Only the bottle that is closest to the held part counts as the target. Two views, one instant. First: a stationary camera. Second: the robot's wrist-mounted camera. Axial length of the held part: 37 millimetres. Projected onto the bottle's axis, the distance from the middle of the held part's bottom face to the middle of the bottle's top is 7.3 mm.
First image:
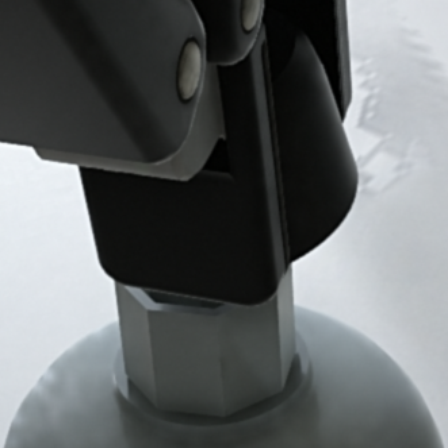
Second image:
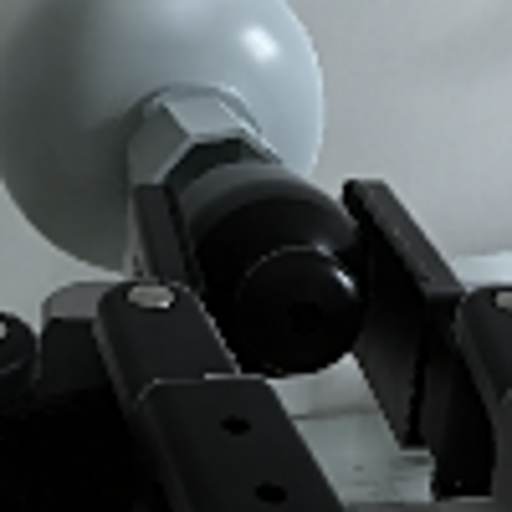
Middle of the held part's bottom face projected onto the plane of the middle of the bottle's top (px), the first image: (256, 257)
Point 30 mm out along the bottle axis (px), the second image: (287, 282)
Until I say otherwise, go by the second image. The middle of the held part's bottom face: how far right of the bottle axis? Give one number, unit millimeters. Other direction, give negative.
2.6
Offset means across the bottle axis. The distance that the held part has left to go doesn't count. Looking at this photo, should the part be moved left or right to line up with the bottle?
It should be moved left.
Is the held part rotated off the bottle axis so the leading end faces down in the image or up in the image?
Down
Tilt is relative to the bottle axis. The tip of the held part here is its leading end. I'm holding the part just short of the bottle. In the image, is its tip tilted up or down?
Down
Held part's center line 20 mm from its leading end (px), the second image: (275, 282)
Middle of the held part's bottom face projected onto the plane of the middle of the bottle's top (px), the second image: (232, 229)
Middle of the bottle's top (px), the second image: (218, 194)
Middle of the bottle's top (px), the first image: (202, 262)
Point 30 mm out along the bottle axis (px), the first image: (184, 52)
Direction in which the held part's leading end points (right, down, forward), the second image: [-0.02, -0.10, 1.00]
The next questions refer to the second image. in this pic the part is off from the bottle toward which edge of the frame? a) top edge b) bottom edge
b
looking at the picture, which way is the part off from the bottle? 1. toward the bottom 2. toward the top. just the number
1
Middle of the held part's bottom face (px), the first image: (253, 209)
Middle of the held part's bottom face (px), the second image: (247, 249)
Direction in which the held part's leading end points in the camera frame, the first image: [0.33, 0.74, 0.59]
